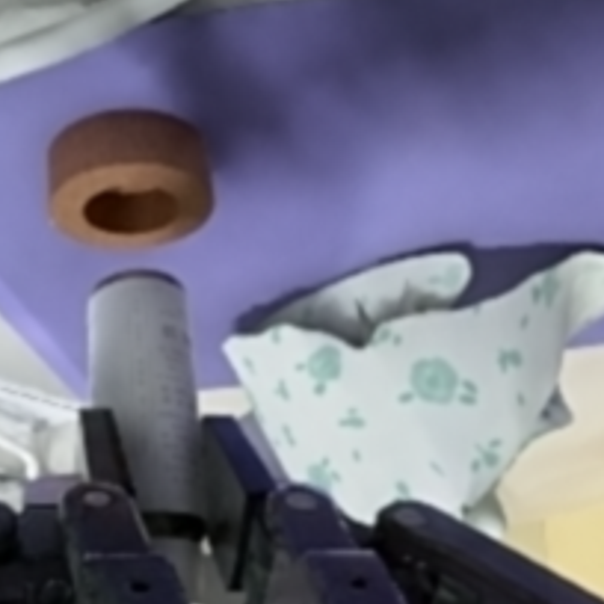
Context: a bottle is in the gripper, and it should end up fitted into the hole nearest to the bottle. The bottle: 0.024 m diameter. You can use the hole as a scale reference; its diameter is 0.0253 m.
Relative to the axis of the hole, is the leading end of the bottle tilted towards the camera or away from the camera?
Away
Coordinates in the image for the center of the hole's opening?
(131, 211)
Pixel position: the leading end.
(137, 293)
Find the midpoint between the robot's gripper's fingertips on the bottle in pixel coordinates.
(151, 451)
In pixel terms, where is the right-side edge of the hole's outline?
(181, 208)
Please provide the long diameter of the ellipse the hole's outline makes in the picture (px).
99
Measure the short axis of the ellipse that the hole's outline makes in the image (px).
50
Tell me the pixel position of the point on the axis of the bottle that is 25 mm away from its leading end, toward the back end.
(143, 387)
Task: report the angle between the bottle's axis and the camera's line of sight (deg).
56
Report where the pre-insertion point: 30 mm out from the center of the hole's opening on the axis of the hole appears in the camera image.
(138, 319)
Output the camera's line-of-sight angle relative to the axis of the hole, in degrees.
60
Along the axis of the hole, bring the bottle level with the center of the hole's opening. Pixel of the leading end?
(132, 207)
